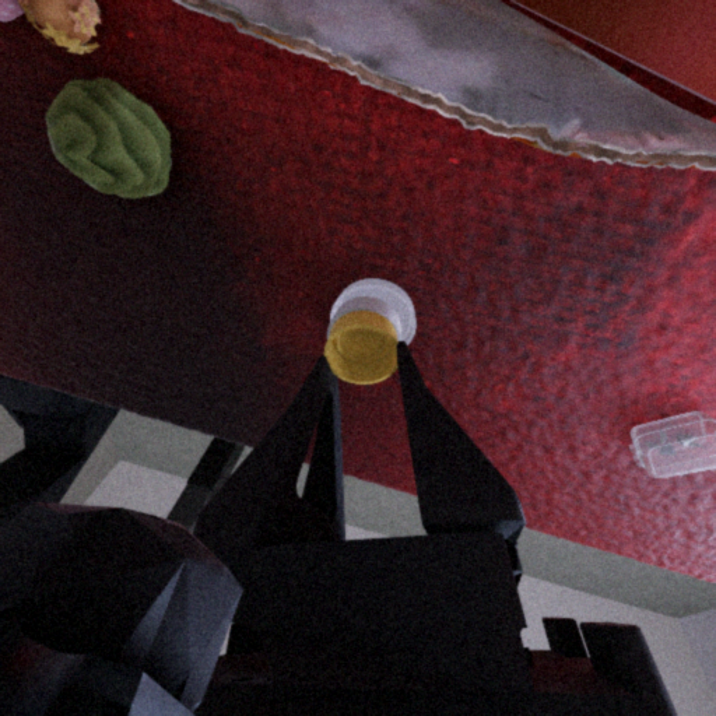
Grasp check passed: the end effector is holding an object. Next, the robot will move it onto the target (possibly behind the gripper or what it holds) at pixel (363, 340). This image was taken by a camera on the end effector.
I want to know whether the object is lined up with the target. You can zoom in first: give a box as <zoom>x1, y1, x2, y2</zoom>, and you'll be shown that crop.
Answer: <zoom>320, 260, 460, 400</zoom>
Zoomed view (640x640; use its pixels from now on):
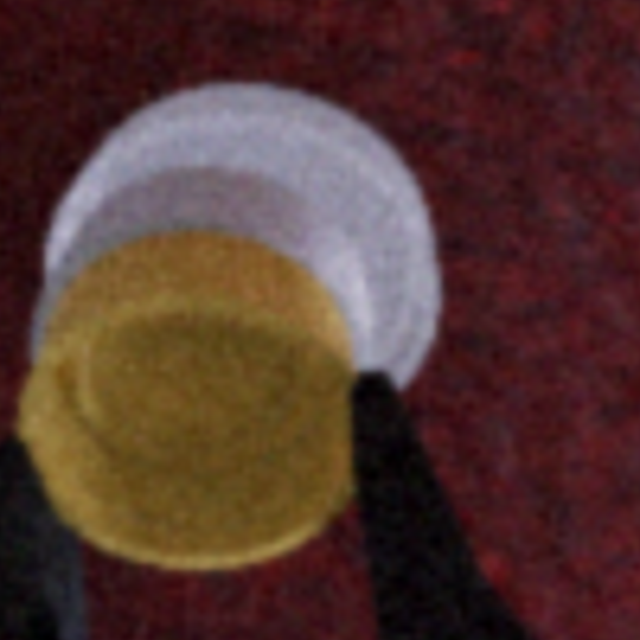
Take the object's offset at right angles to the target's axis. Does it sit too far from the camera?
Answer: No.
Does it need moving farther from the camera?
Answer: Yes.
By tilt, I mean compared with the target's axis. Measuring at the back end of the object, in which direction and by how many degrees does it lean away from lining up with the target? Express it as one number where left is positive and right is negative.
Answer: -6.1°
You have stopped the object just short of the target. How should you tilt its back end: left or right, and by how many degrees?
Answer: Left, 6.1°
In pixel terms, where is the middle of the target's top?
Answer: (196, 369)
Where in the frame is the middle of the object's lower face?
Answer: (197, 357)
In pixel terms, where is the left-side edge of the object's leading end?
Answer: (45, 330)
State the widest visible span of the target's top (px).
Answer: 343 px
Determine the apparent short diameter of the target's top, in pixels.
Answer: 277 px
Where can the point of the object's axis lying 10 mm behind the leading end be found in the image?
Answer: (194, 421)
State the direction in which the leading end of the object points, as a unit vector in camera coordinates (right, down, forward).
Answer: [0.05, -0.64, 0.77]
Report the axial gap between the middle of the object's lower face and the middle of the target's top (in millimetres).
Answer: 4.8 mm
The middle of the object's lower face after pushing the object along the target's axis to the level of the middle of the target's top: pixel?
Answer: (204, 330)
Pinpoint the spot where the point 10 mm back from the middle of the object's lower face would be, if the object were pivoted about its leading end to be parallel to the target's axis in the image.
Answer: (183, 419)
